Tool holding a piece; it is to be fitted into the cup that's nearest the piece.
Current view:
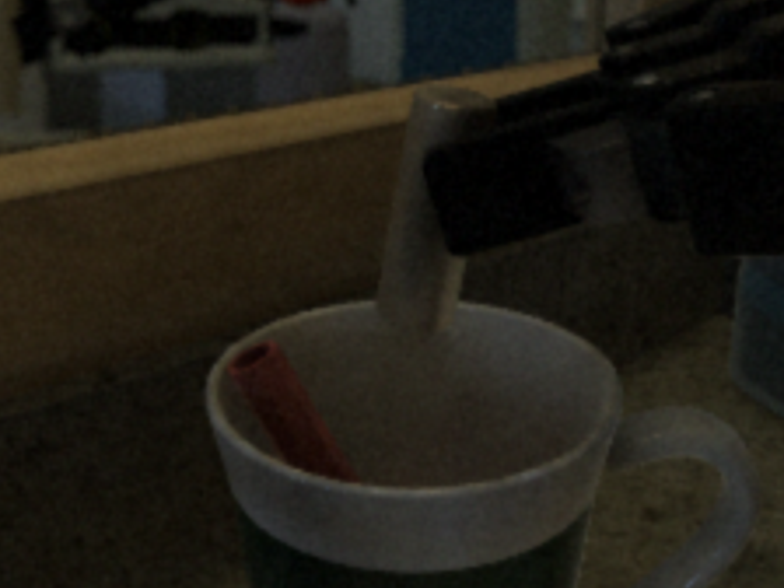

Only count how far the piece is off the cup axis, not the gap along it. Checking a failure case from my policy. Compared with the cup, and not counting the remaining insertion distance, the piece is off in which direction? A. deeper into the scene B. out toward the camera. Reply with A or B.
B

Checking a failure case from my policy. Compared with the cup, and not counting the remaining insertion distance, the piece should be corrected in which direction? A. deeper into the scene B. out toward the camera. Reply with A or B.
A

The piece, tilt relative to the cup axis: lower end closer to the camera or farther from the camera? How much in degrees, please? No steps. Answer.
farther, 3°

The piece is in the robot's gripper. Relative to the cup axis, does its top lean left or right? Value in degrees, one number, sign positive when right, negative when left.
9

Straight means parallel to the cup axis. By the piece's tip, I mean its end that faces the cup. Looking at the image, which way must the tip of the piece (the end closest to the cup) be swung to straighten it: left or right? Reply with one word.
right

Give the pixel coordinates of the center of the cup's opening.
(414, 379)

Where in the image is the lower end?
(414, 315)

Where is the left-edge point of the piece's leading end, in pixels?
(374, 309)

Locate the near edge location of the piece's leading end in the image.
(413, 334)

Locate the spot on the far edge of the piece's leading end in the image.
(414, 298)

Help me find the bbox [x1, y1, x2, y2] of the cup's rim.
[219, 301, 608, 489]

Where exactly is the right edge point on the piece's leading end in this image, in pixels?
(453, 321)

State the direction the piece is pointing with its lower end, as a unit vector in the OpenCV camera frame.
[-0.19, 0.95, 0.25]

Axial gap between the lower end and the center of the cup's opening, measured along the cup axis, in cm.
1.7 cm

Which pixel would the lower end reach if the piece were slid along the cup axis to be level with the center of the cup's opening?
(413, 388)

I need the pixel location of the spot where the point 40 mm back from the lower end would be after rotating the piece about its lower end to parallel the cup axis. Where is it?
(415, 131)
